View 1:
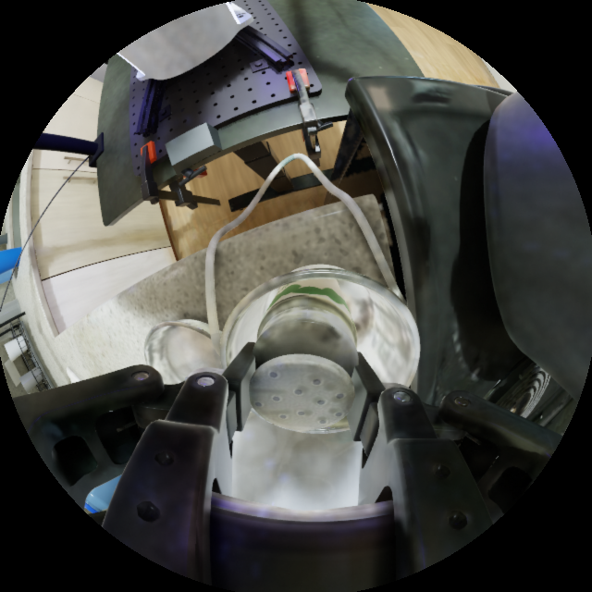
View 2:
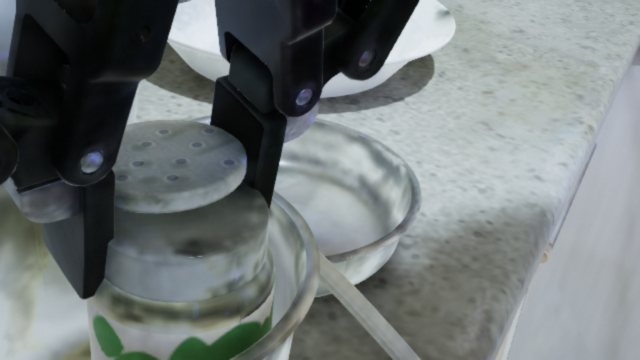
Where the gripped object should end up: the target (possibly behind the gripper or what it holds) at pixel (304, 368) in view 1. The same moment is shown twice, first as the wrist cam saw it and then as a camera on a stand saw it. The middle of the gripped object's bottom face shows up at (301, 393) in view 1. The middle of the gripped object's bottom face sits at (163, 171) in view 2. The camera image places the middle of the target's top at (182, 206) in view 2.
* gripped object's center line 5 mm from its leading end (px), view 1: (300, 403)
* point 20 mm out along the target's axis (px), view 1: (300, 408)
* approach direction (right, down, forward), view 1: [0.09, -0.30, 0.95]
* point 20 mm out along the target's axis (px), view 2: (182, 129)
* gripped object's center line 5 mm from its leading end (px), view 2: (162, 153)
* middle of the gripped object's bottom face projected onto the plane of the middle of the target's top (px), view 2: (164, 190)
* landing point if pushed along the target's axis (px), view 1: (302, 384)
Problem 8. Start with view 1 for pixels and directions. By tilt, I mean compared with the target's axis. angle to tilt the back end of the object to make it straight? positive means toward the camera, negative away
+2.5°
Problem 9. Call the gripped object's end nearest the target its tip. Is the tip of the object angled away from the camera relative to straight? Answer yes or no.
no
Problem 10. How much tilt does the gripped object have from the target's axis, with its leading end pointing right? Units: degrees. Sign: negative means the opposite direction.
-1.4
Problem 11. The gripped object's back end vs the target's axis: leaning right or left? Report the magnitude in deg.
1.4° right
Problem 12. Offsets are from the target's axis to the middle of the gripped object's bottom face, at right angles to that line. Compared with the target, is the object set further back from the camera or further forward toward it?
Further back
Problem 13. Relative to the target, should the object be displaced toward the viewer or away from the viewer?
Toward the viewer
